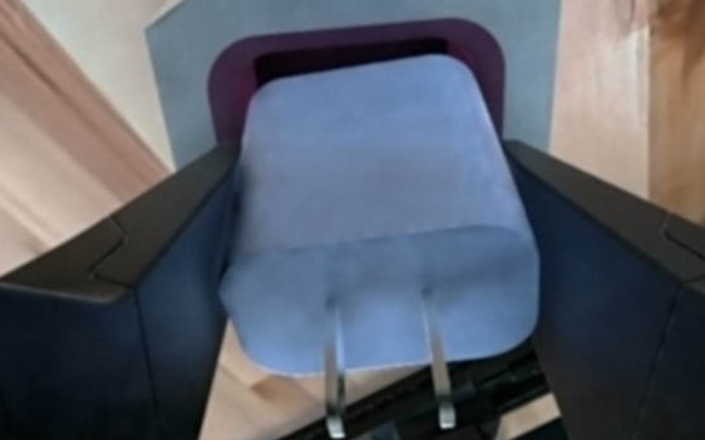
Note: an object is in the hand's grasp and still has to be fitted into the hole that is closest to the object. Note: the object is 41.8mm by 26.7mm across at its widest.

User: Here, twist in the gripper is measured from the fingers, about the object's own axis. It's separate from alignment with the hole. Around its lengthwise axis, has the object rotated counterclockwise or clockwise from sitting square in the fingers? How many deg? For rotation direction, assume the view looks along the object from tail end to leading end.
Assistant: Counterclockwise, 10°
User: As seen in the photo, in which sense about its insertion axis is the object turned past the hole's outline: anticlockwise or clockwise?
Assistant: anticlockwise
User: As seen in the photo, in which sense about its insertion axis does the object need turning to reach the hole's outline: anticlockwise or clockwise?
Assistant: clockwise
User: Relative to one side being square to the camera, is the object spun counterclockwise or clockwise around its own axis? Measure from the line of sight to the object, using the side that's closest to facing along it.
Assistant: Counterclockwise
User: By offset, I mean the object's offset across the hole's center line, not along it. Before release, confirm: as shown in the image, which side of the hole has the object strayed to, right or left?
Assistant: Right
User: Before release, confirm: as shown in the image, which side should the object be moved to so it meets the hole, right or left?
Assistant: Left
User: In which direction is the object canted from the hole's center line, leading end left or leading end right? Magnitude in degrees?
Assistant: Right, 2°
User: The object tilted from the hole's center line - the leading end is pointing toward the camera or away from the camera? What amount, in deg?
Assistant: Toward, 9°
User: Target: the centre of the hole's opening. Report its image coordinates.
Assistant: (357, 120)
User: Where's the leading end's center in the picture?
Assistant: (364, 128)
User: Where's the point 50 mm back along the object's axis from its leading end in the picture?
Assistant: (384, 354)
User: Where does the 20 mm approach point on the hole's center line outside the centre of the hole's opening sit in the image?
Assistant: (363, 172)
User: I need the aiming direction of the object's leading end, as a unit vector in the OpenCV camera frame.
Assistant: [0.01, -0.60, 0.80]
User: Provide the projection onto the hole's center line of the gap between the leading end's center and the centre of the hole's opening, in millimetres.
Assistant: 3.7 mm
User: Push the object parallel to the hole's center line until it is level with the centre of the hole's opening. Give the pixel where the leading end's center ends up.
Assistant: (363, 119)
